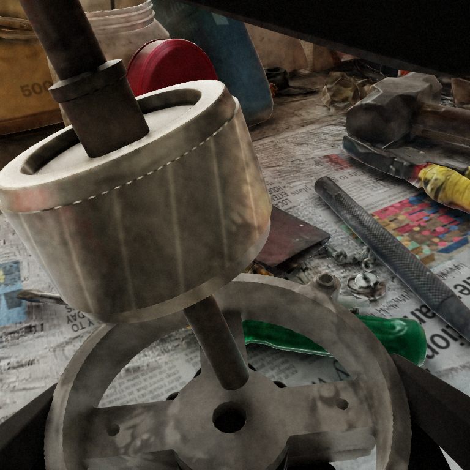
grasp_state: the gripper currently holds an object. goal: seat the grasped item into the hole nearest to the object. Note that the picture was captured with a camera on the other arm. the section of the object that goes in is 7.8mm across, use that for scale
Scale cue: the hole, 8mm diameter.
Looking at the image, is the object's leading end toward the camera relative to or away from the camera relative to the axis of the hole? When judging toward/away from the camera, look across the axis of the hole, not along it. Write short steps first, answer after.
Leading end at x=234, y=377, hole at x=229, y=416
Gap along the axis ≈ 4.5 mm
Pushed straight in, it lands at x=235, y=388
Its miss has a component of 27.8 px away from the camera
Scale that way ≈ 3.54 px/mm
Offset = 27.8 / 3.54 = 7.9 mm
So: away
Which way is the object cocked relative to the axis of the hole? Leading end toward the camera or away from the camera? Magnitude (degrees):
toward, 6°
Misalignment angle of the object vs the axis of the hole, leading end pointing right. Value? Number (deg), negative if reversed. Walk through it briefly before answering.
Leading end at x=234, y=377
50 mm back along its center line: x=153, y=211
If it were straight, that would be at x=224, y=210
The difference has a component of 73.5 px left
At about 5.22 px/mm, that's 73.5 / 5.22 = 14.1 mm
Its back end leans asin(14.1 / 50) = 16° that way, so its leading end points right
So: 16
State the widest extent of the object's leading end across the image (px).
31 px
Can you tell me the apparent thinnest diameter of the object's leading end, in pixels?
23 px
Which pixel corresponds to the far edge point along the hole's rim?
x=228, y=401
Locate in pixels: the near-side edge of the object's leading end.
x=235, y=389
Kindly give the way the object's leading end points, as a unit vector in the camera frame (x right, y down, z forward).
[0.32, 0.81, 0.49]
